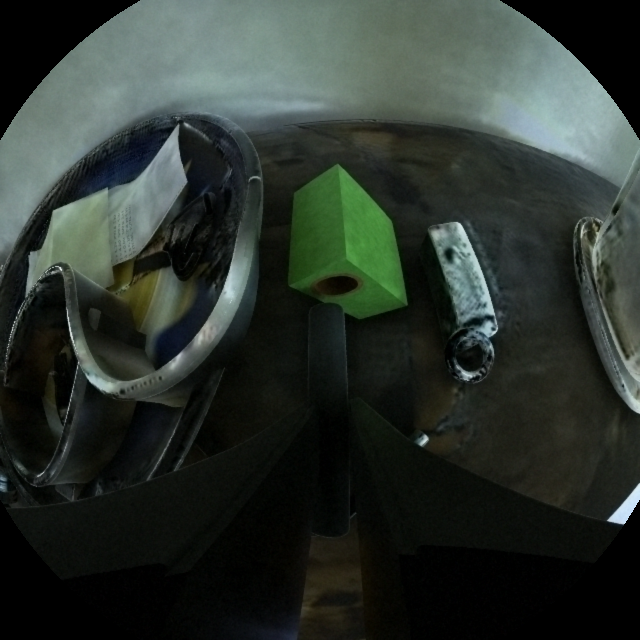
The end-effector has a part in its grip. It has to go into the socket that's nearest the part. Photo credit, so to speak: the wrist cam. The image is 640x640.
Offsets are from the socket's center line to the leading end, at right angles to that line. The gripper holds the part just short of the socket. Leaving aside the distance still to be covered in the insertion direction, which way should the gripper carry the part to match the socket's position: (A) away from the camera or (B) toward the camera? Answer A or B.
B
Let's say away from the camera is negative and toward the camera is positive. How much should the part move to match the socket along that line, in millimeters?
+3.0 mm
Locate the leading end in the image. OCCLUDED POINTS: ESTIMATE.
x=326, y=307
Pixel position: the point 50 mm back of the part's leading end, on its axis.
x=328, y=470
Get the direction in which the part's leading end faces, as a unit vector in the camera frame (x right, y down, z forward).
[-0.01, -0.94, 0.35]
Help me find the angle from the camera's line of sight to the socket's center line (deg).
62°
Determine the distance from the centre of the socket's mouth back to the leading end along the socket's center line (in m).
0.0058 m
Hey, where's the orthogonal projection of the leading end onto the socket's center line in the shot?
x=337, y=302
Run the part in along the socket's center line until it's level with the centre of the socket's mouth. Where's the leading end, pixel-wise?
x=325, y=290
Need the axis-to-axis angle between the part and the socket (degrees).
0°
